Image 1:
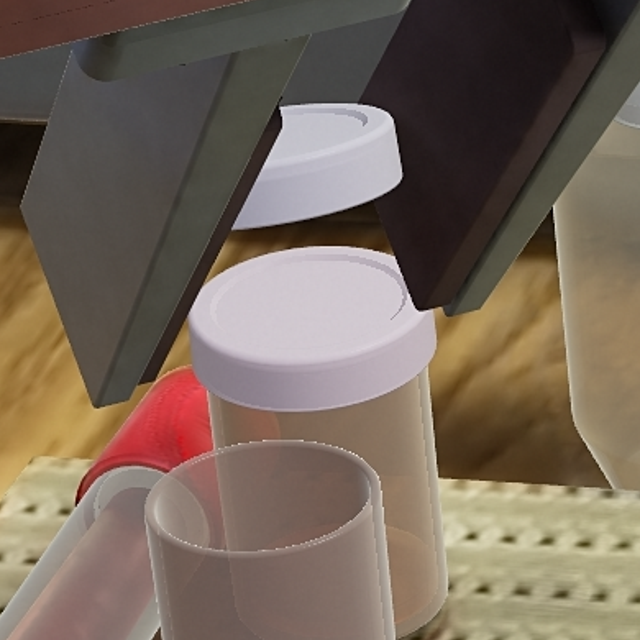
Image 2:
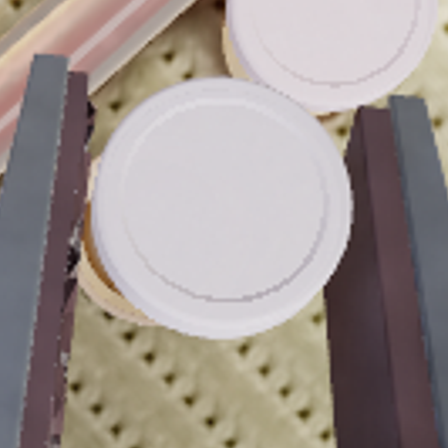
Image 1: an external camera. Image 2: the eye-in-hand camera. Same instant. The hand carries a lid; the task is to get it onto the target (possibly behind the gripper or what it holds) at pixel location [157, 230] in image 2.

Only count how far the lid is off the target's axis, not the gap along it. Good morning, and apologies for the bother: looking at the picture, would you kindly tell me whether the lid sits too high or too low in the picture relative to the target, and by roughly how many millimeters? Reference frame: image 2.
Too high, by 1.4 mm
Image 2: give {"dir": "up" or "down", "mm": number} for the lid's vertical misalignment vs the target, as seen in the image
{"dir": "up", "mm": 1.4}
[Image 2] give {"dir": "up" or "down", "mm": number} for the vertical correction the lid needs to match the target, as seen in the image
{"dir": "down", "mm": 1.4}
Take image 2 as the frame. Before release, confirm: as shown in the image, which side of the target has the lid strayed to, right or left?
Right
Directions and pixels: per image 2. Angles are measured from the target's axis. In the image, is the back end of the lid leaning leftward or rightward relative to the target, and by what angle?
Rightward, 4°
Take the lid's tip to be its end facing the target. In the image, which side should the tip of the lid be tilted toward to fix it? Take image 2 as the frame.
Right
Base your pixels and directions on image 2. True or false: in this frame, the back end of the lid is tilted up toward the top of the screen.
True
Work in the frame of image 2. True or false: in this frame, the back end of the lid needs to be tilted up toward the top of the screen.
False
